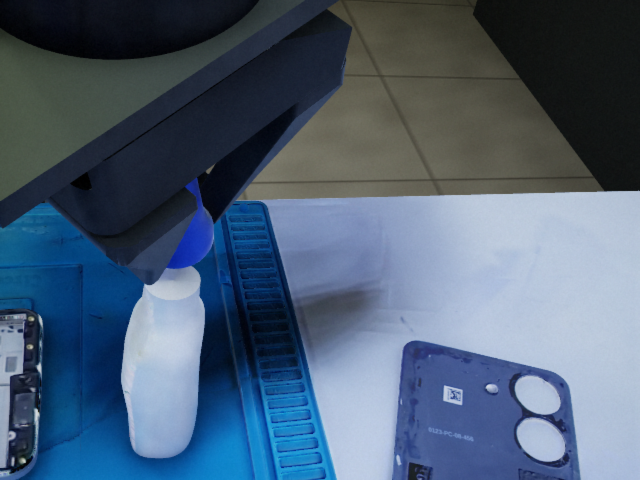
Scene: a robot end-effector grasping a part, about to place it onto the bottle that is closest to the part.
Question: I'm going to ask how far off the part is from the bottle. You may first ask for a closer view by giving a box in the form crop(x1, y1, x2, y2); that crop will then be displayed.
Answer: crop(90, 200, 250, 360)
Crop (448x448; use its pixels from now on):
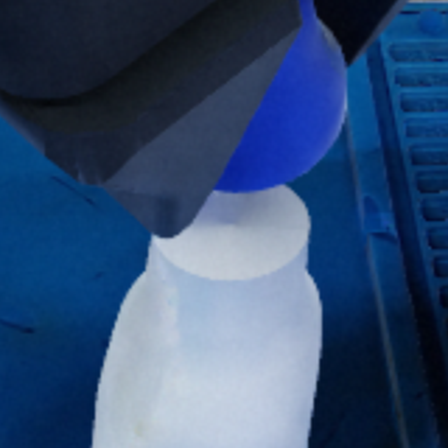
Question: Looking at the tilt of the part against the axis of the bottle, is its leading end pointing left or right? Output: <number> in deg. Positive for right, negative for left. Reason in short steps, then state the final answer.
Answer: Leading end at (241, 107)
10 mm back along its center line: (240, 55)
If it were straight, that would be at (243, 38)
The difference has a component of 2.3 px left
At about 9.76 px/mm, that's 2.3 / 9.76 = 0.2 mm
Its top leans asin(0.2 / 10) = 1° that way, so its leading end points right
Answer: 1
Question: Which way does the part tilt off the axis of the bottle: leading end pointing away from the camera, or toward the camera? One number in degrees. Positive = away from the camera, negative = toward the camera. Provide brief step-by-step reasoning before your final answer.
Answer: If it were straight, the part would be seen about 47° from end-on
It's seen about 33° from end-on
Its top leans 47 - 33 = 14° toward the camera, so its leading end points away from the camera
Answer: 14
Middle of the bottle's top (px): (232, 225)
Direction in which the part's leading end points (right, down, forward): [-0.16, 0.54, 0.83]
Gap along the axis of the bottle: 18.5 mm
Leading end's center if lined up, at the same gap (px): (236, 107)
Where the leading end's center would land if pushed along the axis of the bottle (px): (236, 225)
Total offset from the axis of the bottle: 0.5 mm
